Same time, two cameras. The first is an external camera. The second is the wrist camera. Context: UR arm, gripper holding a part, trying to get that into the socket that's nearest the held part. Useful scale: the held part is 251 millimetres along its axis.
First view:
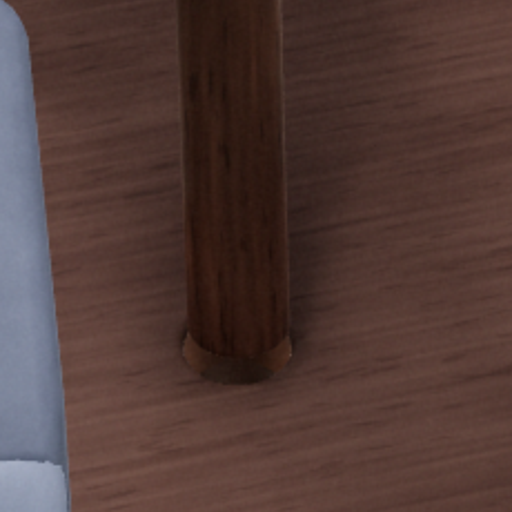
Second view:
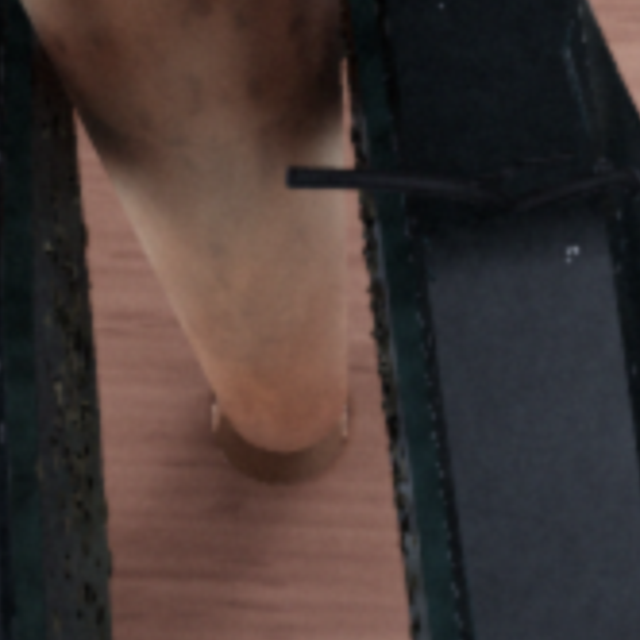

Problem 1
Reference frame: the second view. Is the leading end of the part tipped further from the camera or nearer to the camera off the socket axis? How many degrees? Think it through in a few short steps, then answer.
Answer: If it were straight, the part would be seen about 16° from end-on
It's seen about 6° from end-on
Its upper end leans 16 - 6 = 10° nearer to the camera, so its leading end points further from the camera
So: 10 degrees further
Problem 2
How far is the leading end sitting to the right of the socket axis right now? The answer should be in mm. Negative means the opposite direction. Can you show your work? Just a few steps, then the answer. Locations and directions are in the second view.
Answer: Leading end at (283, 386), socket at (279, 415)
Gap along the axis ≈ 3.9 mm
Pushed straight in, it lands at (283, 397)
Its miss has a component of 3.1 px to the right
Scale that way ≈ 10.6 px/mm
Offset = 3.1 / 10.6 = 0.3 mm
So: 0.3
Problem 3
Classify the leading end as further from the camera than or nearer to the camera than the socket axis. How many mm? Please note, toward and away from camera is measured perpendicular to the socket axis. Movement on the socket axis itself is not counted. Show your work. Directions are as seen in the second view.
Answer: The second view: leading end at (283, 386), socket at (279, 415)
The first view: leading end at (239, 330), socket at (237, 342)
Let g be the gap along the axis, d the offset away from the second view's camera, and s the offset to the right in the second view
s ≈ 0.3 mm
In the second view it looks 2.6 mm out along the axis: 0.26 g + 0.97 d = 2.6
In the first view it looks 1.5 mm out along the axis: 0.69 g - 0.7 d - 0.2 s = 1.5
Solving: g = 3.9 mm, d = 1.6 mm
So: 1.6 mm further
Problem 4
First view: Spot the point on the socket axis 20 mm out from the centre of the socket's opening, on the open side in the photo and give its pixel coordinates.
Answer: (236, 223)
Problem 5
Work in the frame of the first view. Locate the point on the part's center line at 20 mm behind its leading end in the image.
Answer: (234, 190)
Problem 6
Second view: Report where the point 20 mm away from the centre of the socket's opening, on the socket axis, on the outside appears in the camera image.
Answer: (281, 353)
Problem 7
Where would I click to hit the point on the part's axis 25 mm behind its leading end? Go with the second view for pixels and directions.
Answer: (276, 356)
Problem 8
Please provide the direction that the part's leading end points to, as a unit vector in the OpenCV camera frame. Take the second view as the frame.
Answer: [-0.01, 0.33, 0.94]
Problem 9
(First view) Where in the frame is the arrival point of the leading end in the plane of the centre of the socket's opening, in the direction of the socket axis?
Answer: (239, 353)
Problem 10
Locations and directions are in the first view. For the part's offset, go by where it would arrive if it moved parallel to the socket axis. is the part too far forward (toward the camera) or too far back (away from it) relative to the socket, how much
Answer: too far forward, 1.7 mm
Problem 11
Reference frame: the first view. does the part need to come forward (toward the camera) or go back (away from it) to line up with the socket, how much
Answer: back, 1.7 mm
